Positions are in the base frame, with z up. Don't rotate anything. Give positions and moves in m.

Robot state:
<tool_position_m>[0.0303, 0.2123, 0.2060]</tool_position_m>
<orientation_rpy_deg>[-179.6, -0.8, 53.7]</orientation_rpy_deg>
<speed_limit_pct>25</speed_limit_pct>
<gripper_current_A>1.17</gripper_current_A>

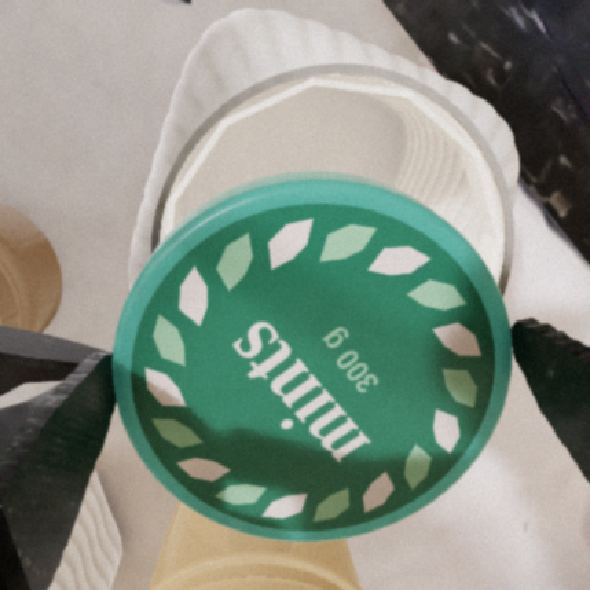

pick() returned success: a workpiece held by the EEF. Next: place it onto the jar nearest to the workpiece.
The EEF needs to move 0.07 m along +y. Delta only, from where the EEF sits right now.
[0.0000, 0.0700, 0.0000]
